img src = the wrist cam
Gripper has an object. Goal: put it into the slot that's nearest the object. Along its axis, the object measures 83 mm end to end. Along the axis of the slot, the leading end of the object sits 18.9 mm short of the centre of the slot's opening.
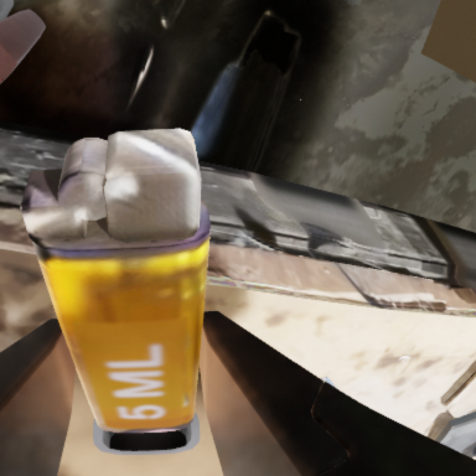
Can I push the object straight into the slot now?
Not yet. Tilt the object's back end 7° toward the bottom of the picture, pivoting on its leading end. Then guide it straight in.
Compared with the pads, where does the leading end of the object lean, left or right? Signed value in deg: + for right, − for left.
0
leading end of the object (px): x=145, y=414
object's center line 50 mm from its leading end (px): x=130, y=306
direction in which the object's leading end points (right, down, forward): [0.04, 0.73, 0.68]
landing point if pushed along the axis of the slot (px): x=146, y=430
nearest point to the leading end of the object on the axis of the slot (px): x=144, y=414
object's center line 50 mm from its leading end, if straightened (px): x=136, y=334
